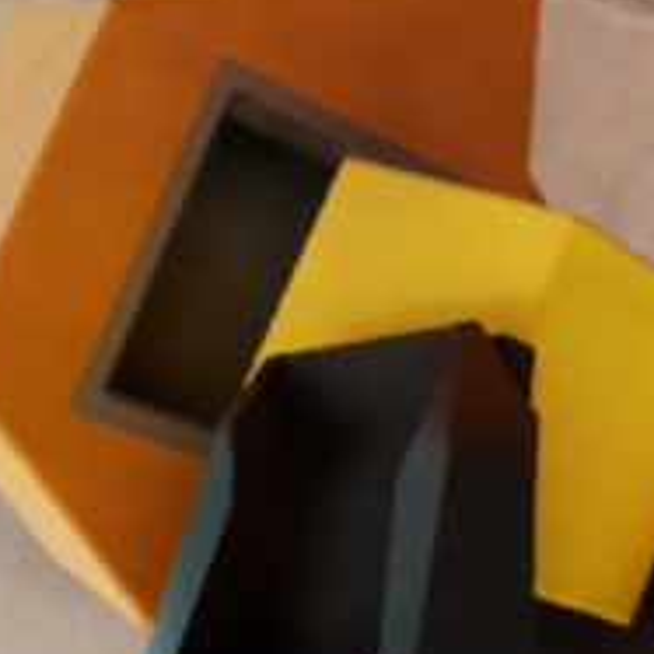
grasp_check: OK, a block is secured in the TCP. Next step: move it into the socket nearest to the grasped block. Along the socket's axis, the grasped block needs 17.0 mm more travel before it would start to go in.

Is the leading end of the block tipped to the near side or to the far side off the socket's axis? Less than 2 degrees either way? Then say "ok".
near side
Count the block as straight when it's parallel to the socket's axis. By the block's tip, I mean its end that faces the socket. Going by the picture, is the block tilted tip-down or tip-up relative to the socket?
tip-up
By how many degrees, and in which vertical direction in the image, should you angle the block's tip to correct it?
3° down
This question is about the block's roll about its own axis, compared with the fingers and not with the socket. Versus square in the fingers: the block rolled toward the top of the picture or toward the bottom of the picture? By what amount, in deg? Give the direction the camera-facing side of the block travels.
0 degrees
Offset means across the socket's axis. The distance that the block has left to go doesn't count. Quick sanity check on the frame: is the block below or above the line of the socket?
Below
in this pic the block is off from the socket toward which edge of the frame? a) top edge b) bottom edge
b
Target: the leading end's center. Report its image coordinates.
(380, 346)
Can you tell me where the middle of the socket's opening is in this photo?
(301, 294)
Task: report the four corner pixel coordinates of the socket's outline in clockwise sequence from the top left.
(232, 85), (472, 209), (366, 490), (100, 394)
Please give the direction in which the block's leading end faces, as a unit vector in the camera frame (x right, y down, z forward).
[-0.71, -0.13, 0.69]
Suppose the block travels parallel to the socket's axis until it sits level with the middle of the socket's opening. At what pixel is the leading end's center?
(295, 320)
